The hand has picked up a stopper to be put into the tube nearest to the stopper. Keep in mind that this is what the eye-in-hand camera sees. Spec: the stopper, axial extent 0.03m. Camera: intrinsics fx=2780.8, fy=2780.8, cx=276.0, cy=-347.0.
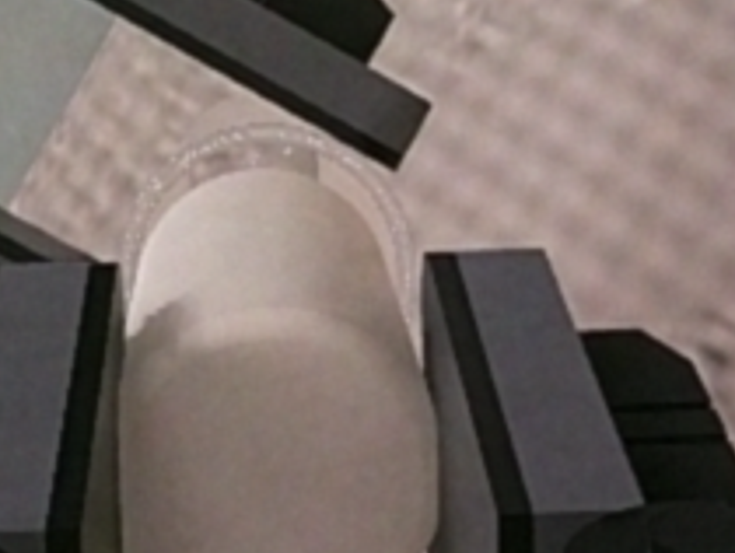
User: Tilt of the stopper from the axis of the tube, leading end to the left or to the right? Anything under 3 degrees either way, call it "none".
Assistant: none
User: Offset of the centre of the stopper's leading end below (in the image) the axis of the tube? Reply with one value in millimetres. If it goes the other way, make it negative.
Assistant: 0
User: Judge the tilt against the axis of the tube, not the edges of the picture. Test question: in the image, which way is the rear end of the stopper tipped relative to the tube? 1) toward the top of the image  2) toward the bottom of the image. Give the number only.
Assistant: 2
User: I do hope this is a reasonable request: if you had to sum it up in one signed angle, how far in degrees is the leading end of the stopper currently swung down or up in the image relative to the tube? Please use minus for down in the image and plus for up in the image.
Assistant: +17°
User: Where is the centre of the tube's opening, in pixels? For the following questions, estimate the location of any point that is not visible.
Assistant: [267, 276]
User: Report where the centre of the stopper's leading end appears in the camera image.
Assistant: [262, 283]
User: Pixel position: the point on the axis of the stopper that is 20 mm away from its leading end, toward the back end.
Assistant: [268, 410]
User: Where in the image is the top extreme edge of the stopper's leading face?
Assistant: [262, 162]
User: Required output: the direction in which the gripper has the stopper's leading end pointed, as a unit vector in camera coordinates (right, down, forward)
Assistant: [-0.02, -0.14, 0.99]
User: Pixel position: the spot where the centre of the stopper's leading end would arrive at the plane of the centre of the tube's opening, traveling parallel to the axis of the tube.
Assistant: [261, 276]
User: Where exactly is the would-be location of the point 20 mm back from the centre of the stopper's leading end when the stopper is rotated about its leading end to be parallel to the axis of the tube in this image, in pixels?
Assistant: [263, 310]
